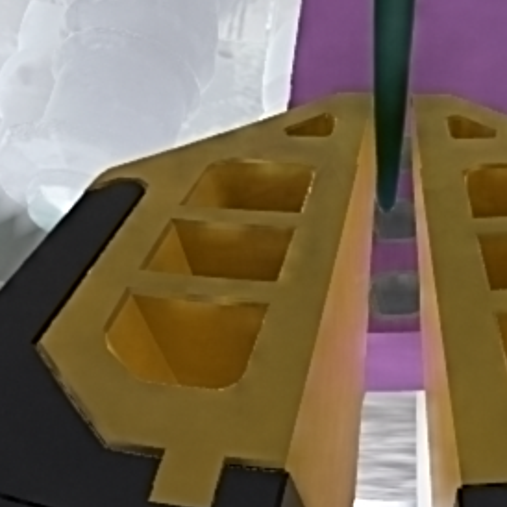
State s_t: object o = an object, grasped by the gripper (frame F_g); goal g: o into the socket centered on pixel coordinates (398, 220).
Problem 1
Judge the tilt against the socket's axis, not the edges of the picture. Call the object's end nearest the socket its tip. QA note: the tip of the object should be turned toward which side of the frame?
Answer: Right
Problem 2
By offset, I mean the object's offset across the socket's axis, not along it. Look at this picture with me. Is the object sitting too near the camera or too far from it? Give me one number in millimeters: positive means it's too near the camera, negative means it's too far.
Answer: +6.4 mm
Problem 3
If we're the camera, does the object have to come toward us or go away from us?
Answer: away from us
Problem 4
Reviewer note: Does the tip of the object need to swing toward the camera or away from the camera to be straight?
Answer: The tip needs to swing 3° away from the camera.
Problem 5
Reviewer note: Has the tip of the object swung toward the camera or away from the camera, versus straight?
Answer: The tip has swung 3° toward the camera.
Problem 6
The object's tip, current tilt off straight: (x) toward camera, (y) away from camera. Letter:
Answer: x
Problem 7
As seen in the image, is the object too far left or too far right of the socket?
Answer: Too far left
